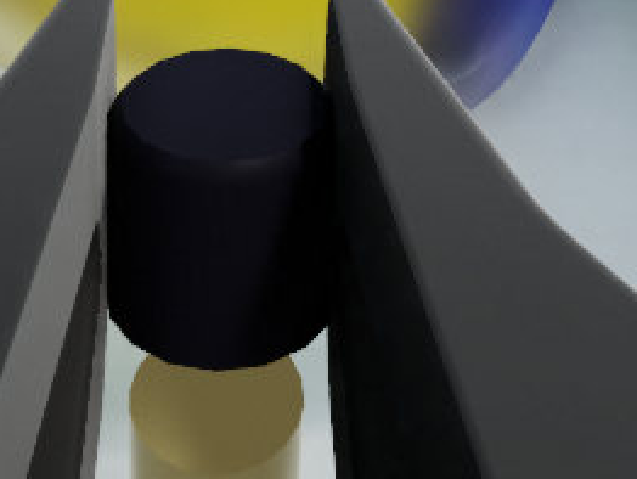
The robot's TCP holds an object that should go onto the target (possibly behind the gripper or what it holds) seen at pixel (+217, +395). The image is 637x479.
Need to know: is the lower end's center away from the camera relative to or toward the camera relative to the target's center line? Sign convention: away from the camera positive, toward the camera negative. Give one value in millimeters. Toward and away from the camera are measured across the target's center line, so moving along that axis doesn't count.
+1.7
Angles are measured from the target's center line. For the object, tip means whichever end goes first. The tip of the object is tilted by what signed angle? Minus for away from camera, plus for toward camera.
+10°
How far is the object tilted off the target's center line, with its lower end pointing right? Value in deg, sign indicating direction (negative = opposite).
0
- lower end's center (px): (222, 295)
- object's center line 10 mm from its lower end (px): (224, 158)
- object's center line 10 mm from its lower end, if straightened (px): (225, 176)
